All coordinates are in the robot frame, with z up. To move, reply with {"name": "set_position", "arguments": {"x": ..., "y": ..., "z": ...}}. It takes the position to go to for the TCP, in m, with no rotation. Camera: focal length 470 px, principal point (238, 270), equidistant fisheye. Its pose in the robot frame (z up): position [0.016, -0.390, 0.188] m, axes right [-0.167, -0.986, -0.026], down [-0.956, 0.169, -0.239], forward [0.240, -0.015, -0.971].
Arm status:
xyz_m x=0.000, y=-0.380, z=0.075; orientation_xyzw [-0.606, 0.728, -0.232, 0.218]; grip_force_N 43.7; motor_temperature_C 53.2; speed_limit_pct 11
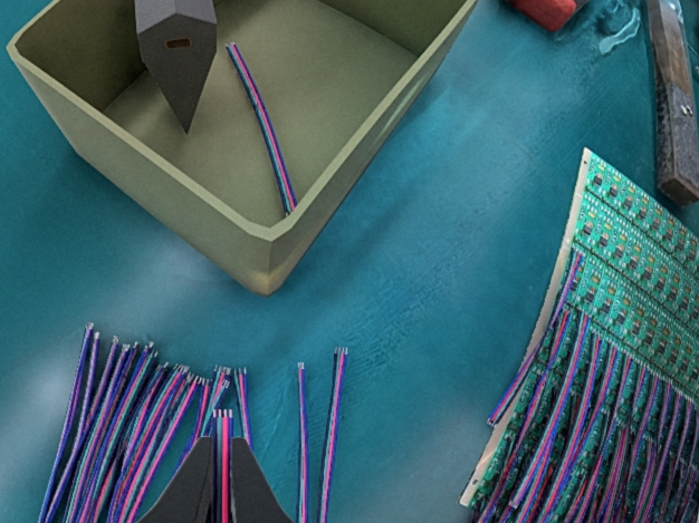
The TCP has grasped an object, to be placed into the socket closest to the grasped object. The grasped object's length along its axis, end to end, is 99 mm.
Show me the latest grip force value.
43.7 N

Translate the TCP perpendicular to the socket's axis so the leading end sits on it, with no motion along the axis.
{"name": "set_position", "arguments": {"x": 0.000, "y": -0.383, "z": 0.069}}

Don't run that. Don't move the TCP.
{"name": "set_position", "arguments": {"x": 0.000, "y": -0.380, "z": 0.075}}
